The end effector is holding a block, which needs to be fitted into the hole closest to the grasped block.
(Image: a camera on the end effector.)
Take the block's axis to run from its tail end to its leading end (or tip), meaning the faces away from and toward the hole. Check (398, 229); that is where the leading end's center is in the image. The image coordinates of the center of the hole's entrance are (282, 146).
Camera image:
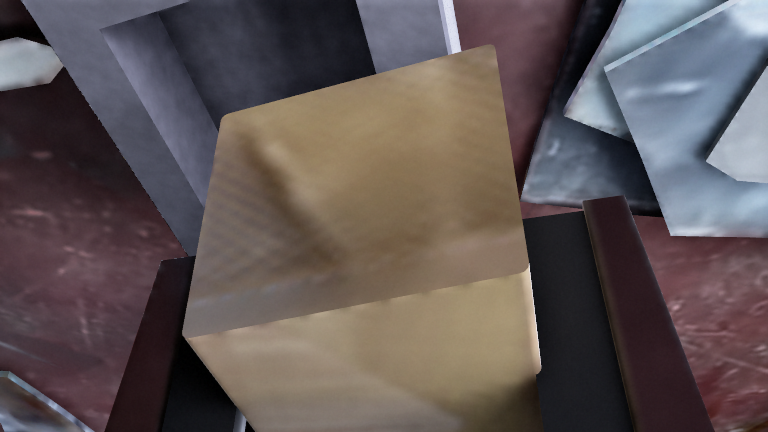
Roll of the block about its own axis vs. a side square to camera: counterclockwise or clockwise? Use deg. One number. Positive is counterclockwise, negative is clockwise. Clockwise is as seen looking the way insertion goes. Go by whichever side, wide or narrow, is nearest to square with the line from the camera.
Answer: 10
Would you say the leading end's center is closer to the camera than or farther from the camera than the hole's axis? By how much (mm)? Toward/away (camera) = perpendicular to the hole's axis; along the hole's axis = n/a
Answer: 1.7 mm closer
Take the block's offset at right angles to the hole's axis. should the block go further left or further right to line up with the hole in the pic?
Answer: further left
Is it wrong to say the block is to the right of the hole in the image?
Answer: No
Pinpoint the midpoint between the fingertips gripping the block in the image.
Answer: (400, 295)
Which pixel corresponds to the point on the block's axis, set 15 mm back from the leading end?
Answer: (401, 329)
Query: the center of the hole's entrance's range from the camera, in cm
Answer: 11.4 cm
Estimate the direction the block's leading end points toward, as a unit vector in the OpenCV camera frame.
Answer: [-0.01, -0.76, 0.65]
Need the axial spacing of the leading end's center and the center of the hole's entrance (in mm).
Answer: 15.8
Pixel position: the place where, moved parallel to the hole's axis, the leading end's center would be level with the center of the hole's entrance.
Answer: (396, 143)
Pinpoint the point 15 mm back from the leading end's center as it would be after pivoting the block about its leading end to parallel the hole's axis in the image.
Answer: (401, 329)
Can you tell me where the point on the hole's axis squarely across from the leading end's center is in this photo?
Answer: (273, 233)
